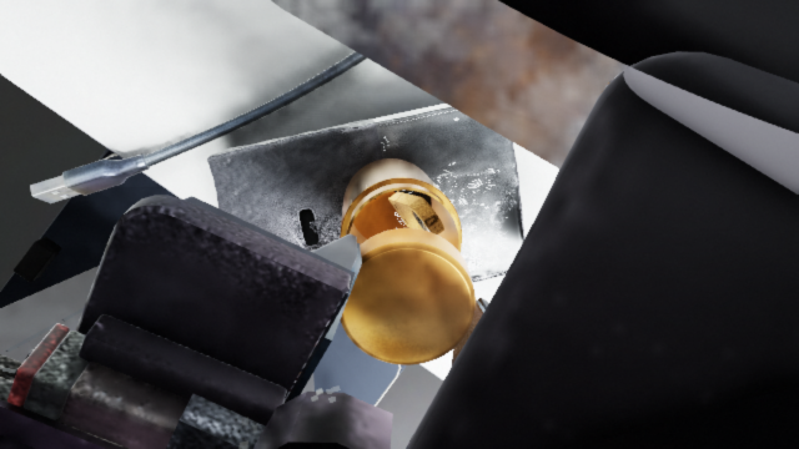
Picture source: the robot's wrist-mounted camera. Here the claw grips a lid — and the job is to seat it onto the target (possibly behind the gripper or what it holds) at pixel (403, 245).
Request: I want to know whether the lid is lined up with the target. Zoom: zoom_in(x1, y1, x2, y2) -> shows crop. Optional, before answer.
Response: zoom_in(280, 150, 550, 420)
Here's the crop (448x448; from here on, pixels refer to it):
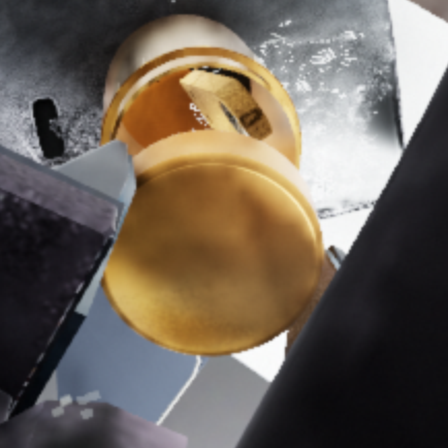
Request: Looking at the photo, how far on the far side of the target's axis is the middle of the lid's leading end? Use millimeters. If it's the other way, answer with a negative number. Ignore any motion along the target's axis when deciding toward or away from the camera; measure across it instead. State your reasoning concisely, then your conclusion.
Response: Leading end at [209, 229], target at [205, 157]
Gap along the axis ≈ 5.6 mm
Pushed straight on, it lands at [206, 219]
Its miss has a component of 58.7 px further from the camera
Scale that way ≈ 6.08 px/mm
Offset = 58.7 / 6.08 = 9.7 mm
So: 9.7
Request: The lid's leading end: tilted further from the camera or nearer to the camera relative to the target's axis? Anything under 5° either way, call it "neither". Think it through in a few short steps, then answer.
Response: Leading end at [209, 229]
10 mm back along its center line: [210, 260]
If it were straight, that would be at [215, 250]
The difference has a component of 9.0 px further from the camera
At about 6.55 px/mm, that's 9.0 / 6.55 = 1.4 mm
Its tail end leans asin(1.4 / 10) = 8° that way, so its leading end points nearer to the camera
So: nearer
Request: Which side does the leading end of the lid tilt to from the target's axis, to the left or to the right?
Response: right
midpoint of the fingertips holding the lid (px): [212, 222]
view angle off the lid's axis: 27°
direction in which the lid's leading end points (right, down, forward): [0.00, -0.36, 0.93]
